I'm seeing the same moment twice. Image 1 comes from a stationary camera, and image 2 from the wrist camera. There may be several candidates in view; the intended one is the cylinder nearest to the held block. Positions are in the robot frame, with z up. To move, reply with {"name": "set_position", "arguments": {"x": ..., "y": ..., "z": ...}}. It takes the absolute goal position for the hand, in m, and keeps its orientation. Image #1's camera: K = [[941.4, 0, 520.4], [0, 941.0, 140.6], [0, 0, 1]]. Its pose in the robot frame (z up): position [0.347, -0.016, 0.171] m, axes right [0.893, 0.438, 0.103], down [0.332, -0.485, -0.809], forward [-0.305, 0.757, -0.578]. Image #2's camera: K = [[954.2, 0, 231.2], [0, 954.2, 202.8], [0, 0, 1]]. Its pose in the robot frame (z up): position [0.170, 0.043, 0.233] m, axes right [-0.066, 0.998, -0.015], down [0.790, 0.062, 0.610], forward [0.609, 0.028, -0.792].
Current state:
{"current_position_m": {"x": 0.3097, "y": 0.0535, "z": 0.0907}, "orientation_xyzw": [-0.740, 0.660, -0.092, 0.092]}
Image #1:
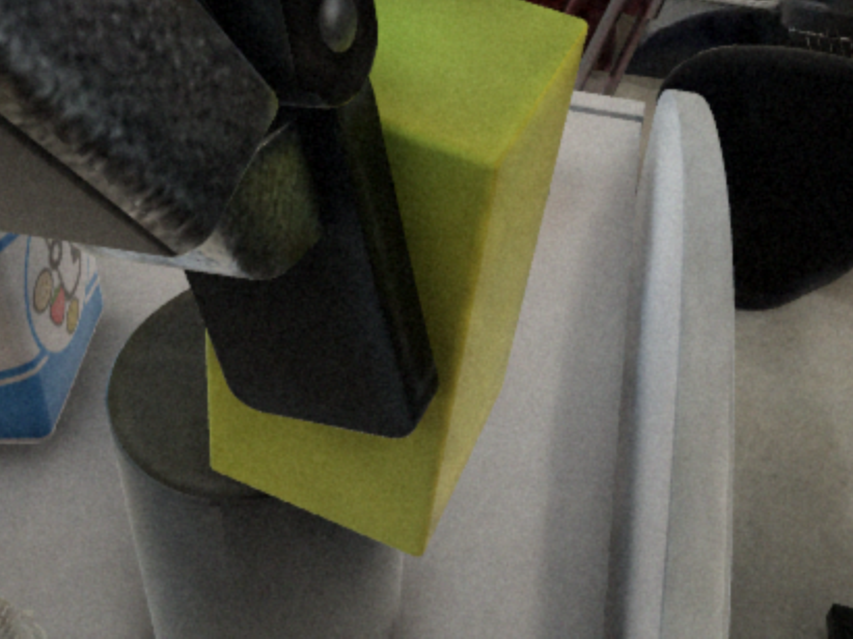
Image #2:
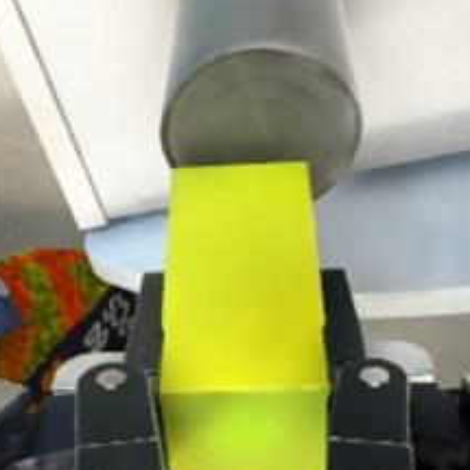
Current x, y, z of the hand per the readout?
{"x": 0.3097, "y": 0.0535, "z": 0.0907}

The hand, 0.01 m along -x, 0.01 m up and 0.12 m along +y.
{"name": "set_position", "arguments": {"x": 0.2997, "y": 0.1735, "z": 0.1007}}
